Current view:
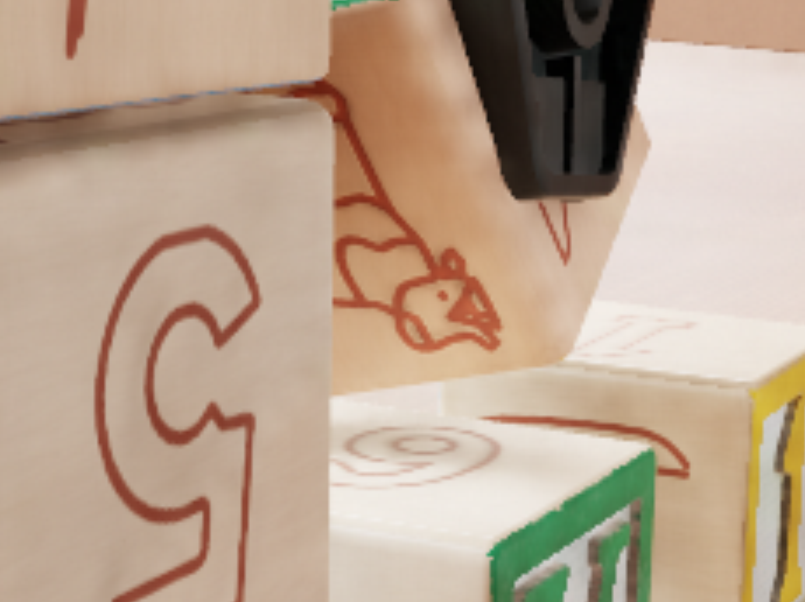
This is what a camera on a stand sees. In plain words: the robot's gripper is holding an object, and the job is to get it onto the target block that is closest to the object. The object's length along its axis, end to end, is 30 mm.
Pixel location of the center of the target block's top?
(396, 459)
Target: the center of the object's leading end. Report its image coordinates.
(439, 273)
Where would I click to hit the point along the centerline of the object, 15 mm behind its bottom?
(362, 109)
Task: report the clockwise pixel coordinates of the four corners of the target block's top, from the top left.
(96, 480), (318, 392), (662, 440), (495, 544)
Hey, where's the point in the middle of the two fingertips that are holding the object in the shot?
(347, 188)
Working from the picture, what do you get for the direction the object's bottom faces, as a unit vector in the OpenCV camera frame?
[0.29, 0.78, 0.56]
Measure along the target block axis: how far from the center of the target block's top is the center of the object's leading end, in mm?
11.6 mm
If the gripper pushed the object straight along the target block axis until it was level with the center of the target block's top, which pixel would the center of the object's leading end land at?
(436, 419)
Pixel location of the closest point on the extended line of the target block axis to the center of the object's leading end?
(399, 302)
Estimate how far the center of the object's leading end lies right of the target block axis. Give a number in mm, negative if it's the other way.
2.9
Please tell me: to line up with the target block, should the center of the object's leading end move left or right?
left
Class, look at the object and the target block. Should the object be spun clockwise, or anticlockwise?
clockwise
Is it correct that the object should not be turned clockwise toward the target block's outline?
No
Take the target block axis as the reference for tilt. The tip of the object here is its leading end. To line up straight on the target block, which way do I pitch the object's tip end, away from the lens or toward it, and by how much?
Toward the lens, 20°
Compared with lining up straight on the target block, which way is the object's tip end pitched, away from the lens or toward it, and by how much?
Away from the lens, 20°
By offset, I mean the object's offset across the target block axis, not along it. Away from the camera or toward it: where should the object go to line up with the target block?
Toward it
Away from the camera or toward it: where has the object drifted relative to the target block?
Away from it
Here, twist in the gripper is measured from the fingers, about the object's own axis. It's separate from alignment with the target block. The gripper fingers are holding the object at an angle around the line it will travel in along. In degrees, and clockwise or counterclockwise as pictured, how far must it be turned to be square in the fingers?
3 degrees, clockwise
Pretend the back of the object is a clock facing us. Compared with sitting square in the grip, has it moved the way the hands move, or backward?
It has moved backward, 3°.
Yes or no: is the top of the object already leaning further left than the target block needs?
yes
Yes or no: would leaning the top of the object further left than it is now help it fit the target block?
no
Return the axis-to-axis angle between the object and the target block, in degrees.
30°
